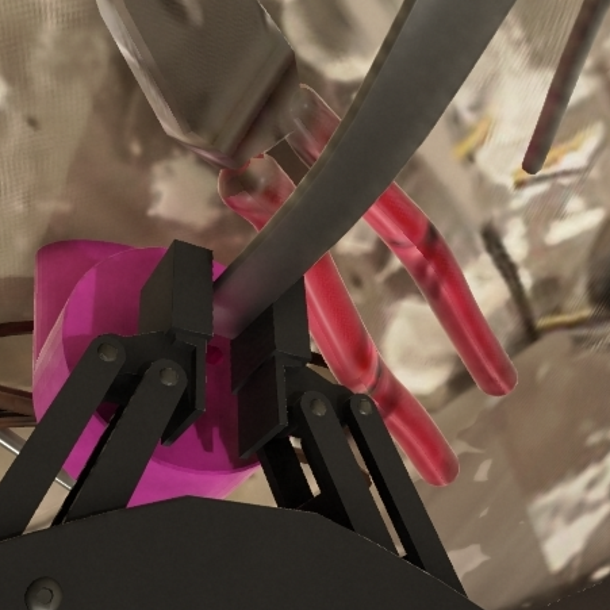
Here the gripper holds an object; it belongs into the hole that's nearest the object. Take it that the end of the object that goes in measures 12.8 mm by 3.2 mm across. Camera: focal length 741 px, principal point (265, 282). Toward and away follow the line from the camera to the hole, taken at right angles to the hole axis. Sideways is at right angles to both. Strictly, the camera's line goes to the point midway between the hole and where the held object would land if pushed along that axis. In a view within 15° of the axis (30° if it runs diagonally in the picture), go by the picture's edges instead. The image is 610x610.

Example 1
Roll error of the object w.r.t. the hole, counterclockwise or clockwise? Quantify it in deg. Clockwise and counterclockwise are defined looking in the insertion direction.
1.9° clockwise
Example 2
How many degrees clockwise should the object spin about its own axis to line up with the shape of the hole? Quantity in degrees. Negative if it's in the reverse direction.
-1.9
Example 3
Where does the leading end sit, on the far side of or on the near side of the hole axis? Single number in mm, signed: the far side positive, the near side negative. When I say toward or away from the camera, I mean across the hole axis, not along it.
-3.2
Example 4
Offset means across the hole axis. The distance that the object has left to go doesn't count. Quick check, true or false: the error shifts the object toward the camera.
True
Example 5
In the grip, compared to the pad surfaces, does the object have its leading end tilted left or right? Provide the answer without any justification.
Right
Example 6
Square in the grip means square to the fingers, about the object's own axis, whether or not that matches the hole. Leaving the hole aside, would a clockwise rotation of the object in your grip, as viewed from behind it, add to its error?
Yes
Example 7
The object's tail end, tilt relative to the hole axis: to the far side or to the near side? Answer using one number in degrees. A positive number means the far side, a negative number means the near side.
-7.5
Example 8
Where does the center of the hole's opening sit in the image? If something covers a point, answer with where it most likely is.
(193, 349)
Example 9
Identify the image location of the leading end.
(210, 327)
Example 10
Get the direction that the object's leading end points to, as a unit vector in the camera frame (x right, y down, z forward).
[-0.42, 0.50, 0.76]
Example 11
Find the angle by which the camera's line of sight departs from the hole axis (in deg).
40.7
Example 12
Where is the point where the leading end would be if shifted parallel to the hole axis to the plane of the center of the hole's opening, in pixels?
(185, 358)
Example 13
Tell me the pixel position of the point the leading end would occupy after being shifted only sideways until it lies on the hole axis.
(217, 318)
